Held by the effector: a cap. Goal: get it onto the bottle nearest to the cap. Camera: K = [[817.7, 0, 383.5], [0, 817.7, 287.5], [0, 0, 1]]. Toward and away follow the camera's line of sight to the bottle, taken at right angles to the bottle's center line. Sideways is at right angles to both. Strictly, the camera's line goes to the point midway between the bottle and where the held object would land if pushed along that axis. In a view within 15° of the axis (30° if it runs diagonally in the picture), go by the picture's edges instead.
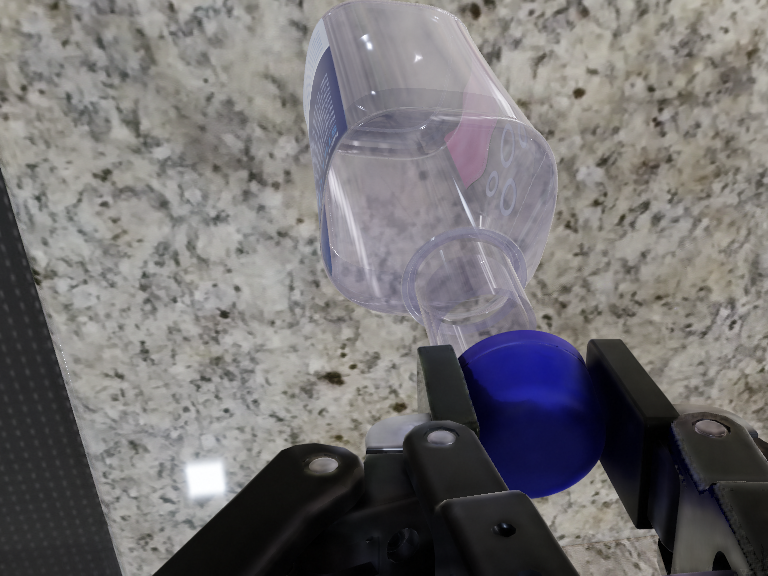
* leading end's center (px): (515, 386)
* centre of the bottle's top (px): (483, 332)
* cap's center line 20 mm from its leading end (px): (534, 455)
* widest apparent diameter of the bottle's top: 110 px
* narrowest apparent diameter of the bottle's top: 84 px
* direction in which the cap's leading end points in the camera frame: [-0.05, -0.57, 0.82]
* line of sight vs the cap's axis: 43 deg

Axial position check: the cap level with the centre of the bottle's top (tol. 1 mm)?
no
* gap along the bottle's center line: 19.6 mm
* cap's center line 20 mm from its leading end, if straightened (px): (542, 454)
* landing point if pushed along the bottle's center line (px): (493, 330)
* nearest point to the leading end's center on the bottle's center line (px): (504, 388)

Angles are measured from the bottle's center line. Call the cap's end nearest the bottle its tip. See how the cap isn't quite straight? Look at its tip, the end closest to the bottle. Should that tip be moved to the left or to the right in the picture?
Left

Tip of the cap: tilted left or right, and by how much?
Right by 4°
